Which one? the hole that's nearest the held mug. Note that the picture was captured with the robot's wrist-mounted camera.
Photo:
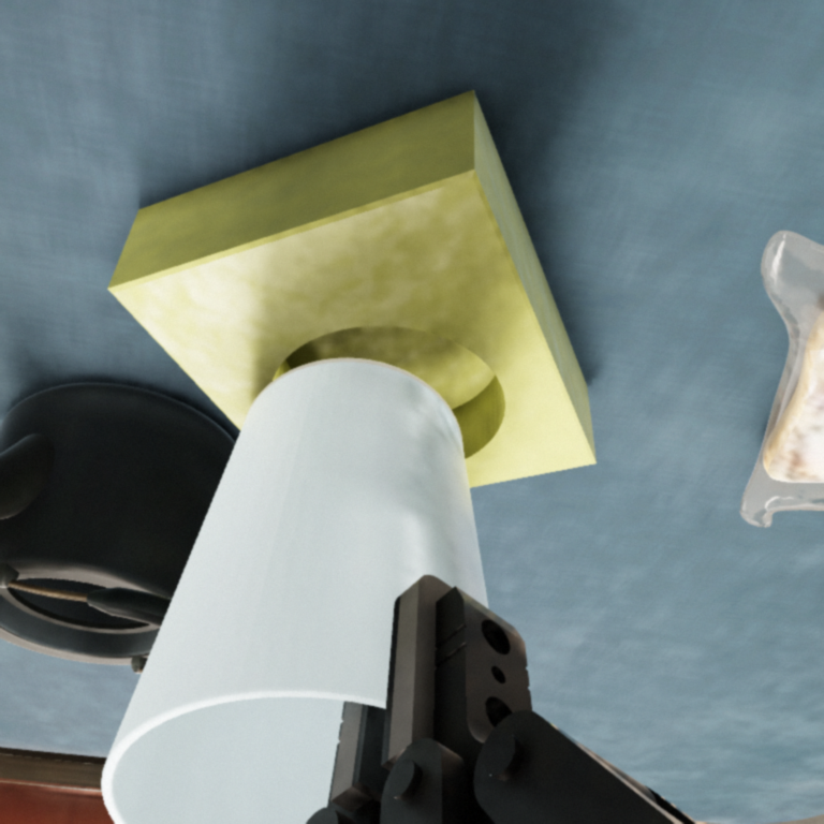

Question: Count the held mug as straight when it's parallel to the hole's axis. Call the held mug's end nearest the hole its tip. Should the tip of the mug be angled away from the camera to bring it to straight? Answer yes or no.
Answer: no
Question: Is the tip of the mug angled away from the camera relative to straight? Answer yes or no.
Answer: yes
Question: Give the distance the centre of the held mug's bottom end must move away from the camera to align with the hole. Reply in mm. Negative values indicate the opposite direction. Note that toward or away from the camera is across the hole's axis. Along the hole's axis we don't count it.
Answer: -7.8
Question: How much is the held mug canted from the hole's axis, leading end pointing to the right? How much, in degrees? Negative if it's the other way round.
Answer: 0
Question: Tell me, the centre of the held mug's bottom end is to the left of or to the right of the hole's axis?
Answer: Left
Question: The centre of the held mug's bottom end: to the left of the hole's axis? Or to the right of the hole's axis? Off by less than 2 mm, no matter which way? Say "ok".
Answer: Left
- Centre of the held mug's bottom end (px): (352, 448)
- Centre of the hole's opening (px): (387, 408)
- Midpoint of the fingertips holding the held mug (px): (433, 652)
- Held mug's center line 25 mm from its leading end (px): (346, 509)
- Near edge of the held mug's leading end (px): (359, 357)
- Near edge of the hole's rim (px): (397, 326)
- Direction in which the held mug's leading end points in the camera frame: [0.01, -0.60, 0.80]
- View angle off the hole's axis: 51°
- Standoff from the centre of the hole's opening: 9.5 mm
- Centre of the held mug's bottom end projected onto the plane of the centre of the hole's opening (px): (355, 422)
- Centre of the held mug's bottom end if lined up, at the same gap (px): (385, 434)
